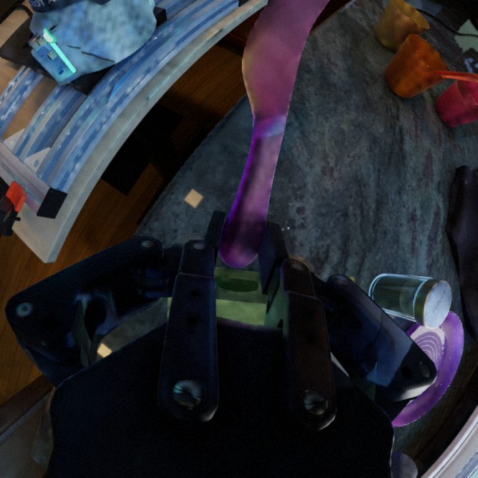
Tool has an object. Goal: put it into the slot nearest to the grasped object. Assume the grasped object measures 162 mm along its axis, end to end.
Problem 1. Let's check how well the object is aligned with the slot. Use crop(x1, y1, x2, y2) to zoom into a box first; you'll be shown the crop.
crop(160, 110, 370, 320)
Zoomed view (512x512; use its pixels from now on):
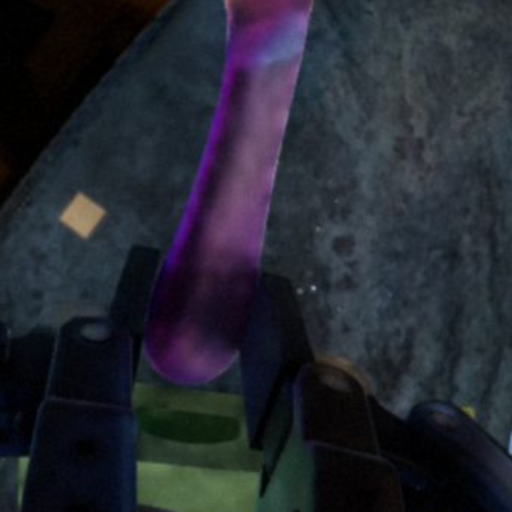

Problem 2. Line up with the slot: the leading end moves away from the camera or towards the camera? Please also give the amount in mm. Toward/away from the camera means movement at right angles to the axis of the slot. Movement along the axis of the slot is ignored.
away, 1.6 mm

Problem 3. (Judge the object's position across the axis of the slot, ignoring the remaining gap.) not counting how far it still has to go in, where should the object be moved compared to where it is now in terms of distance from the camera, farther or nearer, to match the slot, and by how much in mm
farther, 1.6 mm

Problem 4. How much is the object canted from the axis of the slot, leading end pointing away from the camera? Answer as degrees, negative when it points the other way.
9.7

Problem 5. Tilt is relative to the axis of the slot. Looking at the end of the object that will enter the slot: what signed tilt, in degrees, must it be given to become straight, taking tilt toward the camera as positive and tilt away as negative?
9.7°

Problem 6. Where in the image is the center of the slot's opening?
[188, 427]

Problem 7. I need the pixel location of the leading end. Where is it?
[185, 375]

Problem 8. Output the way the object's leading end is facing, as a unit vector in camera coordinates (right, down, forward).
[-0.18, 0.77, 0.62]

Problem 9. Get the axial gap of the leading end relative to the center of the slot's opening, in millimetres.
17.0 mm

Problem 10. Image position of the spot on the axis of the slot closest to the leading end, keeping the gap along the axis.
[202, 376]

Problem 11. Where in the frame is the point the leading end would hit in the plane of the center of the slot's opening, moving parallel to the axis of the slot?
[172, 426]

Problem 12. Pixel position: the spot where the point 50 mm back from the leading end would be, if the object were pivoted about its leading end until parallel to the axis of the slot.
[233, 182]

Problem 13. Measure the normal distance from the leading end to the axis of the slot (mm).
4.5 mm
